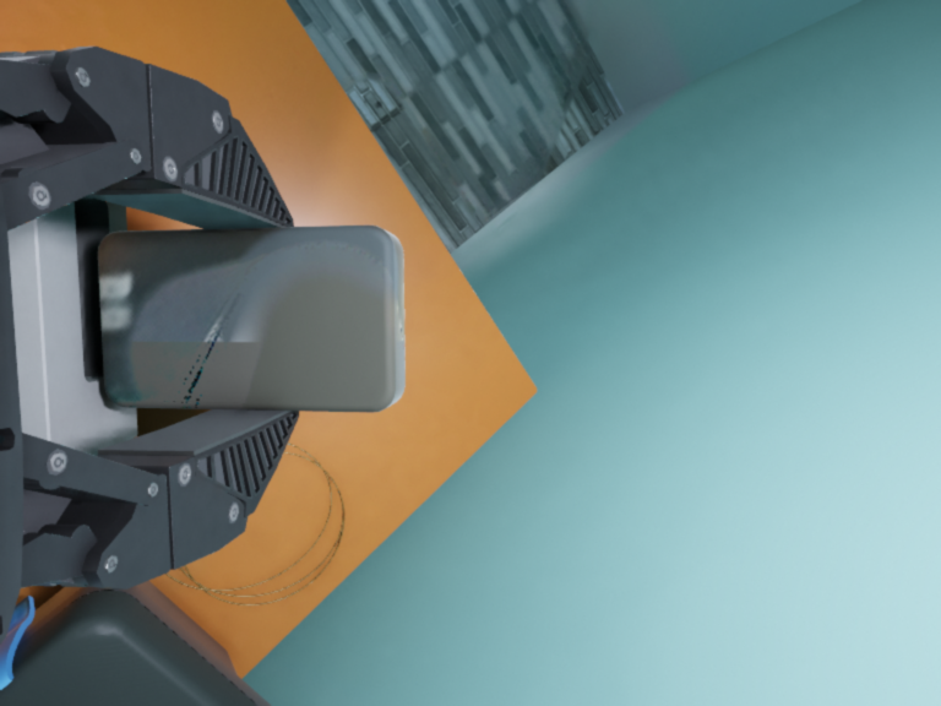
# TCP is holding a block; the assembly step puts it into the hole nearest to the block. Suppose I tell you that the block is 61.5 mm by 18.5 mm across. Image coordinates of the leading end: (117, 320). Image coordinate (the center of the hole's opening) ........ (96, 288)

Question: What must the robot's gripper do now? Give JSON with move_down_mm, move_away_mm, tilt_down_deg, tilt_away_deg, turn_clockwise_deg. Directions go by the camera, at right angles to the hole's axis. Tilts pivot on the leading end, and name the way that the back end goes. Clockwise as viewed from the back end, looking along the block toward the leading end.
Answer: {"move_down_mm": -11.5, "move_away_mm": -1.3, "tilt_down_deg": 0, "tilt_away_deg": 16, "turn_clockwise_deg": 0}
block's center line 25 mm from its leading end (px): (180, 320)
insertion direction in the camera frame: [-0.99, 0.02, -0.14]
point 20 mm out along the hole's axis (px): (156, 288)
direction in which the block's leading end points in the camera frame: [-0.99, -0.01, 0.13]
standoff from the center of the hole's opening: 5.4 mm
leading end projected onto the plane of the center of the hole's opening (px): (100, 320)
